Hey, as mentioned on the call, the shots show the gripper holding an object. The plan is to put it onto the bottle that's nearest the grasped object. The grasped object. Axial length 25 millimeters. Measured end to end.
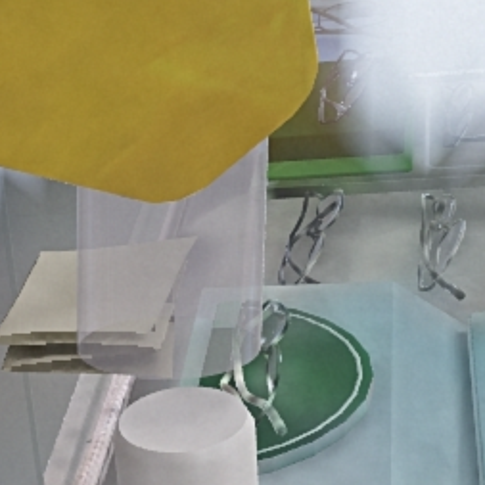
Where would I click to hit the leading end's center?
(168, 346)
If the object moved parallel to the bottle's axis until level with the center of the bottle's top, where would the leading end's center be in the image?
(172, 396)
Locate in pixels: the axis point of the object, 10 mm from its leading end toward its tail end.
(170, 238)
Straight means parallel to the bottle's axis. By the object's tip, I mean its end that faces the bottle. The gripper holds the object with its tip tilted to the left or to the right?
The tip is tilted to the left.
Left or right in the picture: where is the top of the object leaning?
Right
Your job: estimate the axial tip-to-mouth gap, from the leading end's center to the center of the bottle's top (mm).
5.1 mm
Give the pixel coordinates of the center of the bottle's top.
(182, 417)
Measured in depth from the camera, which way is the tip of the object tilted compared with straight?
Toward the camera
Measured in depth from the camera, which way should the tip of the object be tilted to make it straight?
Away from the camera
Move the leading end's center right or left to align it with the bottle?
Right
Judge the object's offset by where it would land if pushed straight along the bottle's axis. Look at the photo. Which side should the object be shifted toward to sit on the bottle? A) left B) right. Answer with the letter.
B
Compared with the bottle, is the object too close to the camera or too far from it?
Too far
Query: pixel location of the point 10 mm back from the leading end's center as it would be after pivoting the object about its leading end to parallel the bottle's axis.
(160, 243)
